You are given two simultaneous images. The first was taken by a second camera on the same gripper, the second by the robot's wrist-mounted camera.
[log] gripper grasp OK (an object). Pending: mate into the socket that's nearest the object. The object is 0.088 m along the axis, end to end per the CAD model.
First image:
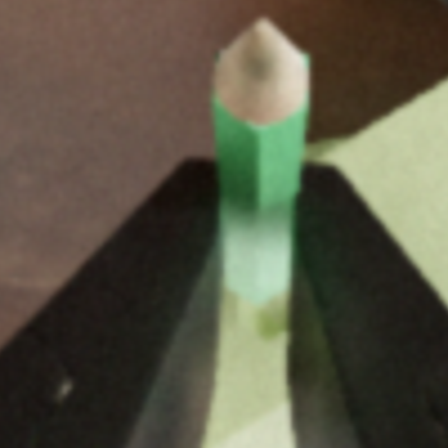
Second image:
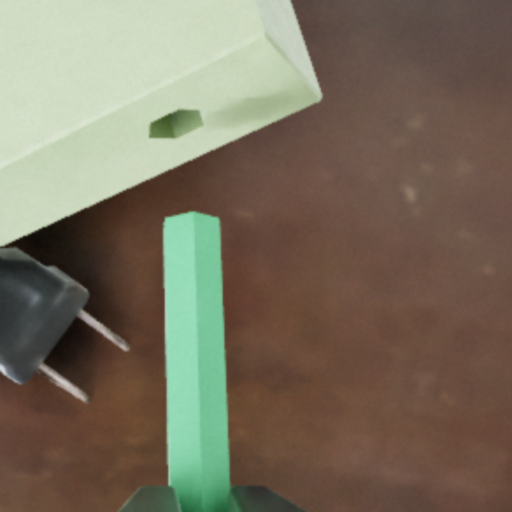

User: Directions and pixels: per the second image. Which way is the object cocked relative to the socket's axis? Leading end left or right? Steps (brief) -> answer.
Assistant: Leading end at [191, 223]
30 mm back along its center line: [197, 454]
If it were straight, that would be at [256, 449]
The difference has a component of 56.9 px left
At about 8.35 px/mm, that's 56.9 / 8.35 = 6.8 mm
Its tail end leans asin(6.8 / 30) = 13° that way, so its leading end points right
Answer: Right

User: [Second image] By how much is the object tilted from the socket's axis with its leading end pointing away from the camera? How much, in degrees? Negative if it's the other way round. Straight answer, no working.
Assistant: 7
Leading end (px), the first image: [257, 270]
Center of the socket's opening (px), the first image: [269, 303]
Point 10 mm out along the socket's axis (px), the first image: [249, 282]
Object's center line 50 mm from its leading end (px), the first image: [259, 164]
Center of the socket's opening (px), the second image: [177, 124]
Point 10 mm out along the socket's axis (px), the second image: [197, 193]
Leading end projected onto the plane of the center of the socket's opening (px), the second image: [163, 128]
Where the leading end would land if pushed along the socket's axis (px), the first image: [285, 300]
